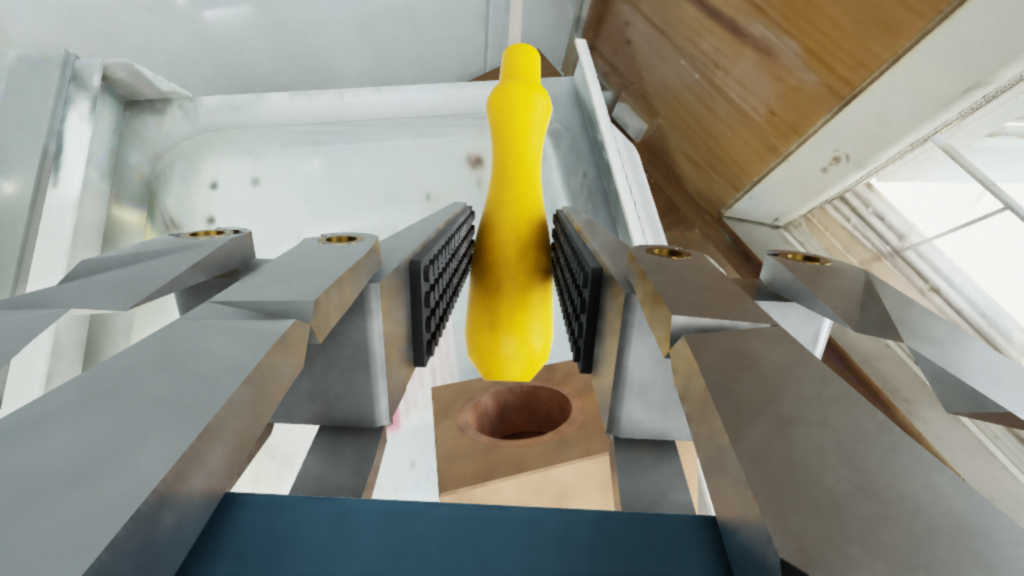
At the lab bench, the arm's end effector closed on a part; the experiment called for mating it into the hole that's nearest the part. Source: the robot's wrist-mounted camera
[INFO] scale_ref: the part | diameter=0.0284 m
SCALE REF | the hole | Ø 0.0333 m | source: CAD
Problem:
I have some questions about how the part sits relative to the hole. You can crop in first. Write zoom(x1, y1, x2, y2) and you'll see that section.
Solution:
zoom(240, 70, 690, 520)
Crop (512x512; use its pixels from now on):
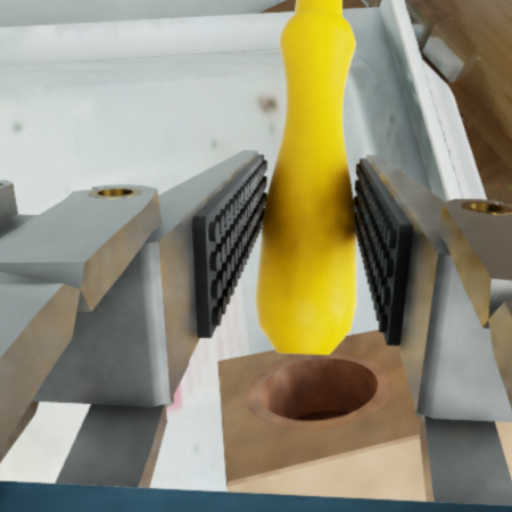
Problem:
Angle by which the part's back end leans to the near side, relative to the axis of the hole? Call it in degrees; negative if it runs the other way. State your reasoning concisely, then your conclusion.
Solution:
If it were straight, the part would be seen about 65° from end-on
It's seen about 91° from end-on
Its back end leans 91 - 65 = 26° to the far side, so its leading end points to the near side
=> -26
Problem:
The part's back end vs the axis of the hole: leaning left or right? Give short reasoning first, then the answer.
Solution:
Leading end at (303, 354)
50 mm back along its center line: (309, 183)
If it were straight, that would be at (282, 169)
The difference has a component of 26.7 px right
At about 3.63 px/mm, that's 26.7 / 3.63 = 7.4 mm
Its back end leans asin(7.4 / 50) = 9° that way, so its leading end points left
=> Right
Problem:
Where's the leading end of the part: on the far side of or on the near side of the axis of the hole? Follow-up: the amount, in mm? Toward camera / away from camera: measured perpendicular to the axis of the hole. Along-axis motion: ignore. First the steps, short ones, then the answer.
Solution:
Leading end at (303, 354), hole at (318, 385)
Gap along the axis ≈ 11.0 mm
Pushed straight in, it lands at (308, 390)
Its miss has a component of 3.4 px to the near side
Scale that way ≈ 1.83 px/mm
Offset = 3.4 / 1.83 = 1.9 mm
=> Near side, 1.9 mm
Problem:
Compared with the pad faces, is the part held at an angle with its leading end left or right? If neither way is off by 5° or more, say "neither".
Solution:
neither
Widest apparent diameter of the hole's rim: 118 px
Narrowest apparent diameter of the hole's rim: 61 px
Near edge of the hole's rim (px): (323, 419)
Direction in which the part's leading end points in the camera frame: [-0.03, 0.97, -0.25]
